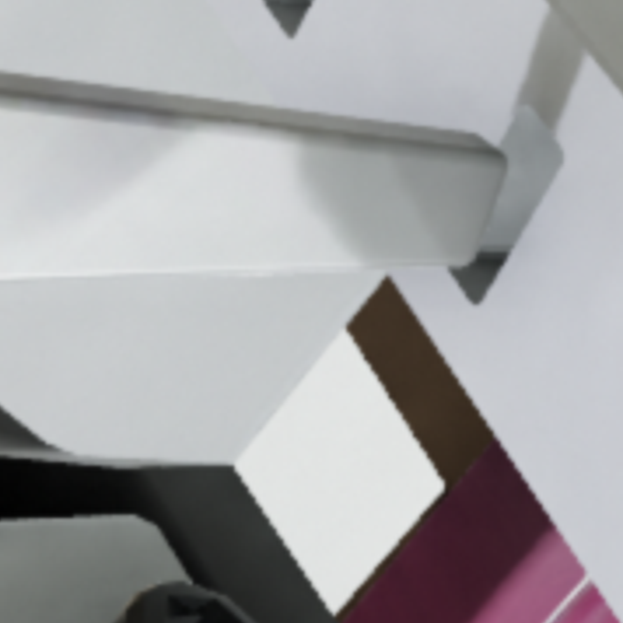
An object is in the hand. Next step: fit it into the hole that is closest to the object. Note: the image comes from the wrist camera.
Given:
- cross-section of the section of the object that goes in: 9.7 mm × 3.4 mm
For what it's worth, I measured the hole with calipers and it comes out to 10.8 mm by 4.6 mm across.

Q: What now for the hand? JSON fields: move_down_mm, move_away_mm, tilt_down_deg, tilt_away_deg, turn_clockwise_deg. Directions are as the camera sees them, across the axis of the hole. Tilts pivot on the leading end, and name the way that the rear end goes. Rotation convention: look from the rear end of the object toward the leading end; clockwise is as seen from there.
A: {"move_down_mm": 0.3, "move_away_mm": 0.2, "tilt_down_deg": 0, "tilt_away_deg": 0, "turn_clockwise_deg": 15}

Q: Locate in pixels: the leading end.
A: (480,199)

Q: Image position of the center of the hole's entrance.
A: (500,205)

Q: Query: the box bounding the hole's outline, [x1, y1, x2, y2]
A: [436, 98, 568, 311]

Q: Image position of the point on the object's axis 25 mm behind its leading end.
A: (69,178)

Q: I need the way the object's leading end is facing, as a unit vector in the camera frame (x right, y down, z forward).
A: [0.81, 0.09, 0.59]

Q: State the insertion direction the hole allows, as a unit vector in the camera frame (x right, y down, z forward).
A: [0.80, 0.09, 0.59]

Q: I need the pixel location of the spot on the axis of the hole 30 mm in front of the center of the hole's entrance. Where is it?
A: (2,185)

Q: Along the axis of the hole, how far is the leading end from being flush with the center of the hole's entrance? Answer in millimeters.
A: 1.6 mm

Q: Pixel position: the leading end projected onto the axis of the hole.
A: (477,204)

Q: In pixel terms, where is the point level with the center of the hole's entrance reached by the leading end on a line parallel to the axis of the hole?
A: (503,200)

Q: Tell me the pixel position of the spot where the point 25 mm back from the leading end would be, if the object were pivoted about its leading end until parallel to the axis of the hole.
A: (69,182)

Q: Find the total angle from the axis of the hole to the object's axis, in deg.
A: 0 deg
